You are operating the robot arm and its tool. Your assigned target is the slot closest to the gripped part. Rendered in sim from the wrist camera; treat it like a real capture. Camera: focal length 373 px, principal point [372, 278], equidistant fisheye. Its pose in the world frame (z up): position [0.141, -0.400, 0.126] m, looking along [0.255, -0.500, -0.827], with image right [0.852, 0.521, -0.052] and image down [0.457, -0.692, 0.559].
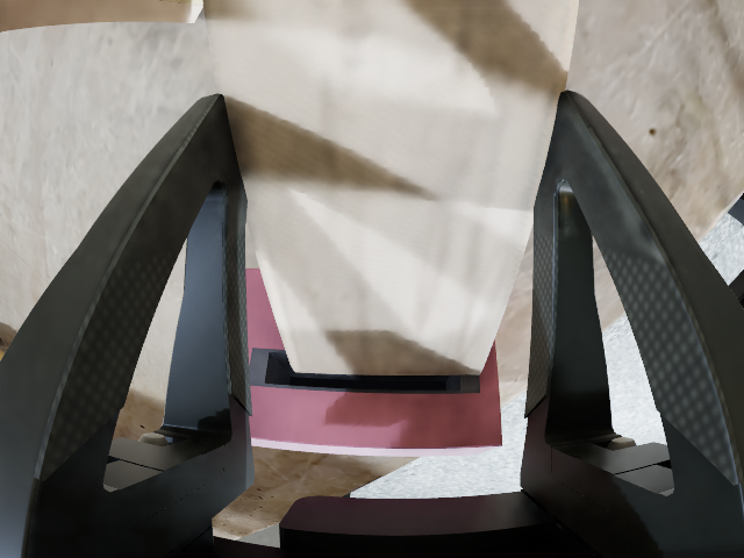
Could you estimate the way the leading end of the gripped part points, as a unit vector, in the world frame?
[0.52, -0.84, -0.16]

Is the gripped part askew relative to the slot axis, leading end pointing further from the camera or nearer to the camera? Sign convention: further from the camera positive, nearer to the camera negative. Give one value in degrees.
-16

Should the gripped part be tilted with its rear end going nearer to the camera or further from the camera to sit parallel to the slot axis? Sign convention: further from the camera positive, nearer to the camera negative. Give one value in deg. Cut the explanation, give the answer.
-16

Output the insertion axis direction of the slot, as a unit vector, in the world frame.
[0.49, -0.76, -0.43]

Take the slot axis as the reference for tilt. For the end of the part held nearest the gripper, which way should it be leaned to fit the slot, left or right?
left

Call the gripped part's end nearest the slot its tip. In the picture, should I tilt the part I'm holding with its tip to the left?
No

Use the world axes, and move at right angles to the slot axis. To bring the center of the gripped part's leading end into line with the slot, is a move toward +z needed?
yes
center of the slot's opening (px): [361, 372]
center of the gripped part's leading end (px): [387, 366]
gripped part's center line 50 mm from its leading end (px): [390, 227]
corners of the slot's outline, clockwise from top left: [268, 351], [459, 357], [460, 390], [264, 383]
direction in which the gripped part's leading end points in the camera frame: [0.02, 0.73, 0.68]
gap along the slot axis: 1.6 mm
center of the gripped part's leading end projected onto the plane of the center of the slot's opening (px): [387, 367]
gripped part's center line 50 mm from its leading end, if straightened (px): [387, 282]
